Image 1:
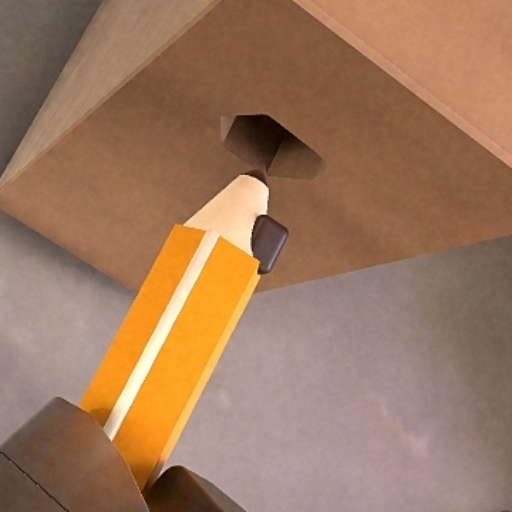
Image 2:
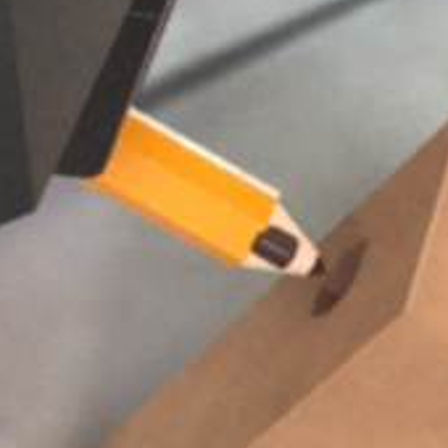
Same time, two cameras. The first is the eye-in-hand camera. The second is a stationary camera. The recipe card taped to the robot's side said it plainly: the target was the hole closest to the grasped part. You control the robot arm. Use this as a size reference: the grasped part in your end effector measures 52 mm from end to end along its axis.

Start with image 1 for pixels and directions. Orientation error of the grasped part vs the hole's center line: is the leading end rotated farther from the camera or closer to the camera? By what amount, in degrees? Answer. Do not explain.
4° closer
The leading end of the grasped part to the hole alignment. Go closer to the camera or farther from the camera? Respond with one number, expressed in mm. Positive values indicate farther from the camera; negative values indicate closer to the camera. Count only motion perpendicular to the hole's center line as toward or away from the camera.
-0.2
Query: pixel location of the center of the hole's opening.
(269, 148)
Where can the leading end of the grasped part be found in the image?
(264, 161)
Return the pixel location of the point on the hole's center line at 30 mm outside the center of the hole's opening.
(131, 423)
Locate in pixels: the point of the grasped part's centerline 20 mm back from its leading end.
(170, 343)
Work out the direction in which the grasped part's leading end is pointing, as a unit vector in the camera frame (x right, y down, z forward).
[0.46, -0.87, 0.16]
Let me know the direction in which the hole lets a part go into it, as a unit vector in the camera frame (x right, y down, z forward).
[0.44, -0.86, 0.24]
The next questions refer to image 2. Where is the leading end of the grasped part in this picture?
(329, 274)
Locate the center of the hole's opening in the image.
(339, 278)
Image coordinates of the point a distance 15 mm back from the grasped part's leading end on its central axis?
(218, 211)
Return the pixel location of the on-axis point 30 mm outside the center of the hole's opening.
(126, 138)
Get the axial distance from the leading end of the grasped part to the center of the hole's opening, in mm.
1.4
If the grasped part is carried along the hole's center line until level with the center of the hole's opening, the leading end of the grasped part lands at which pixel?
(338, 280)
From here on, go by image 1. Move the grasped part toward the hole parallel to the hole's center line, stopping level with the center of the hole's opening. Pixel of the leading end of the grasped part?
(270, 150)
